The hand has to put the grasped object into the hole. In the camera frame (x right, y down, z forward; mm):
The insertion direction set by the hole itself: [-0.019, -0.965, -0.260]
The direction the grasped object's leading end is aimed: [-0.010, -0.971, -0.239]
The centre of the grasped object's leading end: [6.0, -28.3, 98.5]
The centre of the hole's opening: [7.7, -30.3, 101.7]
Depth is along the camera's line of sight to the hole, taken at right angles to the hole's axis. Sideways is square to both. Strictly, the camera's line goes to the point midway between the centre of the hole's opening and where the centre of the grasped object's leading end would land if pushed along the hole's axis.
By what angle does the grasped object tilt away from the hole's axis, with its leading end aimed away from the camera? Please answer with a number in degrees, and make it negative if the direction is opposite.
+1.3
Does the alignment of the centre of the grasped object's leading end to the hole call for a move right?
yes
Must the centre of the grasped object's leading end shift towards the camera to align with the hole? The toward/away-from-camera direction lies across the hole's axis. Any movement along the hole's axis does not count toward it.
no
